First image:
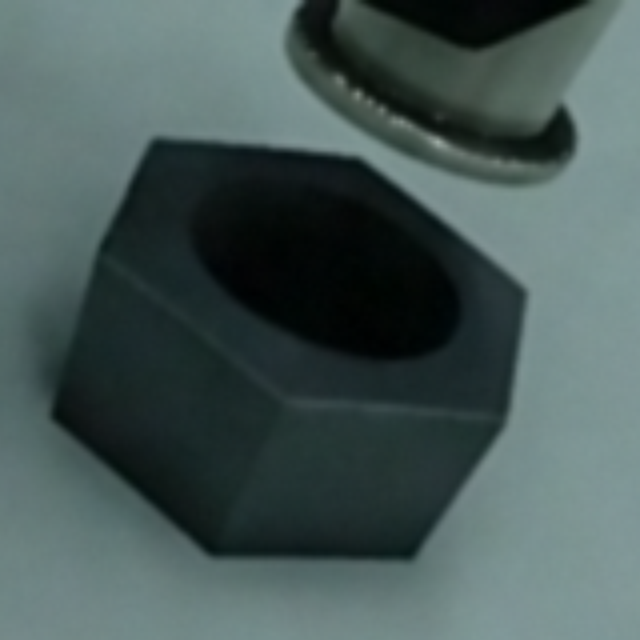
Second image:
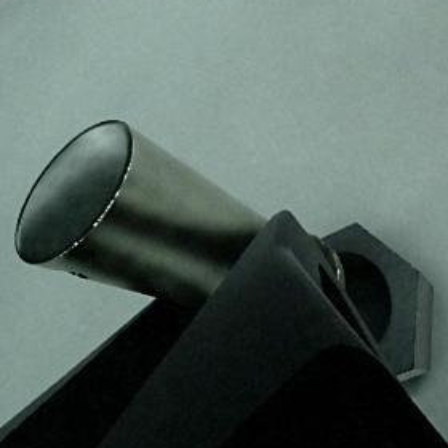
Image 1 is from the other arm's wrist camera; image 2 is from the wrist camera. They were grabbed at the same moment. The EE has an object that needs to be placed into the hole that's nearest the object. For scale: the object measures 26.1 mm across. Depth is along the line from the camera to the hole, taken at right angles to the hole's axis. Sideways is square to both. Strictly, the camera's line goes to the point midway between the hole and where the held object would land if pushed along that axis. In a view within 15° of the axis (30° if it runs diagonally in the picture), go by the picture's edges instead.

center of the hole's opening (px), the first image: [328, 263]
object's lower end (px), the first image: [426, 96]
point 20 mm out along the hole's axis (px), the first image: [398, 114]
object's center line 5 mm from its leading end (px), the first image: [447, 57]
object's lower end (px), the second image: [296, 287]
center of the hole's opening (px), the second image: [344, 300]
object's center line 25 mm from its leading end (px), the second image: [241, 262]
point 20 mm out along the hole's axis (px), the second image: [316, 288]
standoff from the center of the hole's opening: 20.6 mm
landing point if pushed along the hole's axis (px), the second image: [328, 300]
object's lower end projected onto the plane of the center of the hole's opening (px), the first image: [353, 246]

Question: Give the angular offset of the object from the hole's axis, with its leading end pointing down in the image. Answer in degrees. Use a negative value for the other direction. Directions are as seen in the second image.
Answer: 1

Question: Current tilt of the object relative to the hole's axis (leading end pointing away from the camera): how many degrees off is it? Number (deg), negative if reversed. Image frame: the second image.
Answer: -1

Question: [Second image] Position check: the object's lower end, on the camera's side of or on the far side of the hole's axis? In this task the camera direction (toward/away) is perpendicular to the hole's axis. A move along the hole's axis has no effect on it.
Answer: far side

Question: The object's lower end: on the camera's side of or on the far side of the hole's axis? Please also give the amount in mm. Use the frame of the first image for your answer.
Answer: 4.8 mm to the far side

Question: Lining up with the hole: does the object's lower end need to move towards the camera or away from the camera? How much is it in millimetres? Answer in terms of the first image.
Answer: 4.8 mm towards
